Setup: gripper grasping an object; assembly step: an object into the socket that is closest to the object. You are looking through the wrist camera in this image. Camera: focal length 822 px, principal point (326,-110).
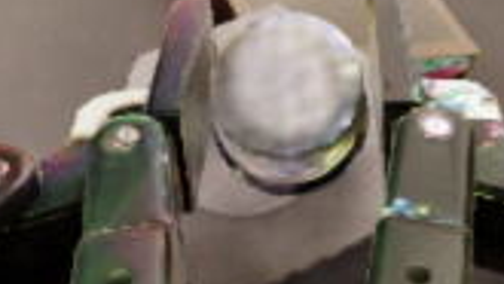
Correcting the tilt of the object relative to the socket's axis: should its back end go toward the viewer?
No
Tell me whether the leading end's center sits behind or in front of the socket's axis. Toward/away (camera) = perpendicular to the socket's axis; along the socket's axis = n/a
In front
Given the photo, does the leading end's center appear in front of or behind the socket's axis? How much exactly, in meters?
In front, 0.004 m
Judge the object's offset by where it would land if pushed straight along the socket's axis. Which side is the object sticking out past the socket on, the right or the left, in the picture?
right
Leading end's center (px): (290,117)
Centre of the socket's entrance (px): (249,134)
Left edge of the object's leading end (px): (213,138)
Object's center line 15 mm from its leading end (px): (285,87)
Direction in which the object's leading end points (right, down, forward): [0.03, 0.61, 0.79]
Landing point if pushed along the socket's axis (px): (295,139)
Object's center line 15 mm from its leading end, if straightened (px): (283,77)
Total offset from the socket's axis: 0.010 m
